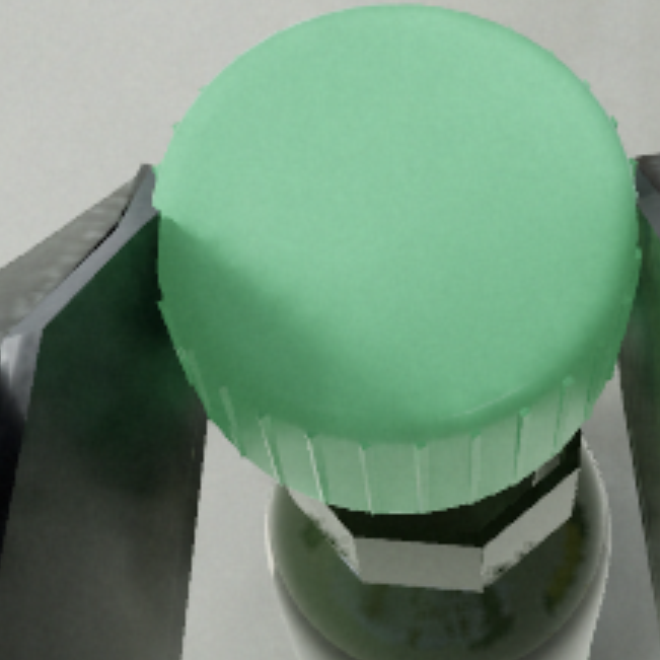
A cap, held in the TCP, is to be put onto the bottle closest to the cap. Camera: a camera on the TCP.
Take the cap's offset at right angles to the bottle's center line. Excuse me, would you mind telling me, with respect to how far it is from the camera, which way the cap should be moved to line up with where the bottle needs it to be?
Farther from the camera

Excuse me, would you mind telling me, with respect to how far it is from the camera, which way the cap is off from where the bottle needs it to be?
Too near the camera

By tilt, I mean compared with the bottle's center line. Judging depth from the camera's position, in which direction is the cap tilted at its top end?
Toward the camera's position

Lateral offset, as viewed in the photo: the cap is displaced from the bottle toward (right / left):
Left
